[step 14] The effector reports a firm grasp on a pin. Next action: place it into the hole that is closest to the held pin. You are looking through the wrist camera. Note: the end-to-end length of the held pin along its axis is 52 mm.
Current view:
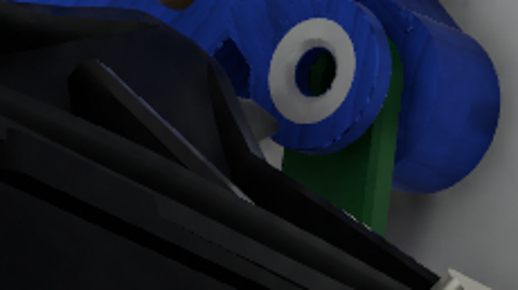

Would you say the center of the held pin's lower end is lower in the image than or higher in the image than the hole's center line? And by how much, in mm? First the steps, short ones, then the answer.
Leading end at [272, 126], hole at [311, 70]
Gap along the axis ≈ 2.8 mm
Pushed straight in, it lands at [284, 130]
Its miss has a component of 64.7 px down in the image
Scale that way ≈ 6.79 px/mm
Offset = 64.7 / 6.79 = 9.5 mm
Answer: lower, 9.5 mm

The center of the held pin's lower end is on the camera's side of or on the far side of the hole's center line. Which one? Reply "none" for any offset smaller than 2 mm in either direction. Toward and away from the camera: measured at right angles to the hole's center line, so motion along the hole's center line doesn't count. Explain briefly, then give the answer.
Leading end at [272, 126], hole at [311, 70]
Gap along the axis ≈ 2.8 mm
Pushed straight in, it lands at [284, 130]
Its miss has a component of 7.9 px away from the camera
Scale that way ≈ 5.21 px/mm
Offset = 7.9 / 5.21 = 1.5 mm
Answer: none

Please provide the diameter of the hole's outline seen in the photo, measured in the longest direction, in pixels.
58 px

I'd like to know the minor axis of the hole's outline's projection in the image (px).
44 px

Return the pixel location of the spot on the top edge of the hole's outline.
[319, 42]

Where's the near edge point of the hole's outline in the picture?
[333, 76]

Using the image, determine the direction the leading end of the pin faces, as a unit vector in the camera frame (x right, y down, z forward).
[0.51, 0.19, 0.84]
